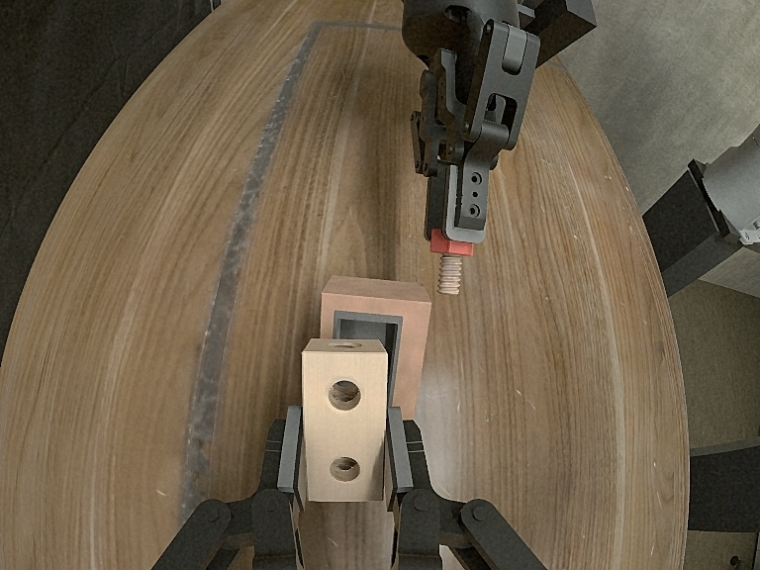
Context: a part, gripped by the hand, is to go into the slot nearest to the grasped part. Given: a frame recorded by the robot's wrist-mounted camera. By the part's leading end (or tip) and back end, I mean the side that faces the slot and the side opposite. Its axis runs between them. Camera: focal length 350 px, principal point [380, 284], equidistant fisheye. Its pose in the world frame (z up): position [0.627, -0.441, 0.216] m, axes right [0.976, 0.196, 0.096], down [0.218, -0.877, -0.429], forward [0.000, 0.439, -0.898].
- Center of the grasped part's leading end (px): [344, 407]
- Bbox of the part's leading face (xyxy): [310, 338, 379, 466]
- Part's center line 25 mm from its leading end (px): [344, 429]
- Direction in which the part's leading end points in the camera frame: [-0.10, 0.00, 1.00]
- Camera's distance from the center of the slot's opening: 19.0 cm
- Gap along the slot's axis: 36.5 mm
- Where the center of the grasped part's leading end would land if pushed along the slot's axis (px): [350, 369]

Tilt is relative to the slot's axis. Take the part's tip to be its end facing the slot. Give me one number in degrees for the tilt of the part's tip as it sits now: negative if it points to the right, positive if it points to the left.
+4°

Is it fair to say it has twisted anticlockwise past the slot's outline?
Yes

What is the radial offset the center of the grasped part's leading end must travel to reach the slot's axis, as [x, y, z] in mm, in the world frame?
[7.1, -1.4, -1.6]

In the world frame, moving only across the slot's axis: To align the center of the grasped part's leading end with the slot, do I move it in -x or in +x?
+x

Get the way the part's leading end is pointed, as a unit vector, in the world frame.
[-0.09, 0.42, -0.90]

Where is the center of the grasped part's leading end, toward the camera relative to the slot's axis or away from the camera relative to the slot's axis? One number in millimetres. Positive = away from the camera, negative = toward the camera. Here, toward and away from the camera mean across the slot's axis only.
-2.6

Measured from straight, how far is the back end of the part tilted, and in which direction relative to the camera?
14°, toward the camera

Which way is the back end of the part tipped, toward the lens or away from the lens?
Toward the lens

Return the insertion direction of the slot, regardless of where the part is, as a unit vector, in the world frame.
[-0.05, 0.64, -0.77]

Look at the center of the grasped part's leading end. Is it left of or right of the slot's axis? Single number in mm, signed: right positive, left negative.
-7.0
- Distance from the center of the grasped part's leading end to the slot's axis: 7.4 mm
